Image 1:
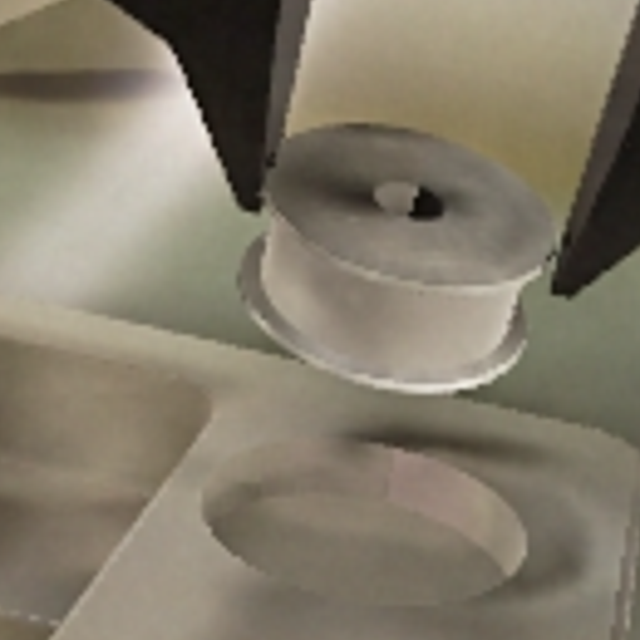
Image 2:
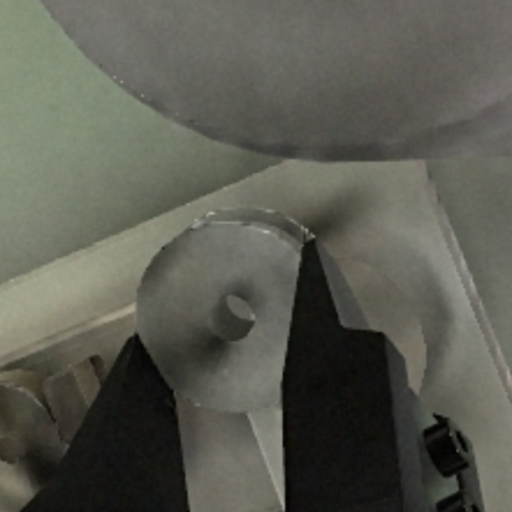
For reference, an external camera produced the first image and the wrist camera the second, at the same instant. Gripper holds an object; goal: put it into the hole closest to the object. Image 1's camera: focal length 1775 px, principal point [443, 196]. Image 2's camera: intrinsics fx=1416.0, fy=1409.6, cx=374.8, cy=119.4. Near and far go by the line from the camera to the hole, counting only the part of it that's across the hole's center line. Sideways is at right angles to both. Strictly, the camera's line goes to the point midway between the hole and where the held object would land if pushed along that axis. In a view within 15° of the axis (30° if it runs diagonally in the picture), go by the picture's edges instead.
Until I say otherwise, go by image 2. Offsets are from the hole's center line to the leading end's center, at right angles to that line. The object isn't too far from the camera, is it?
Yes, it is.
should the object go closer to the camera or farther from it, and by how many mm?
closer to the camera, 3 mm
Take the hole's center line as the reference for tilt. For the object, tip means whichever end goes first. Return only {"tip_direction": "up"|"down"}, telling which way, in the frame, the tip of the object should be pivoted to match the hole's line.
{"tip_direction": "down"}
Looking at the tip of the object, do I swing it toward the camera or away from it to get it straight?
Toward
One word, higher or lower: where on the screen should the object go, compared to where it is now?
lower
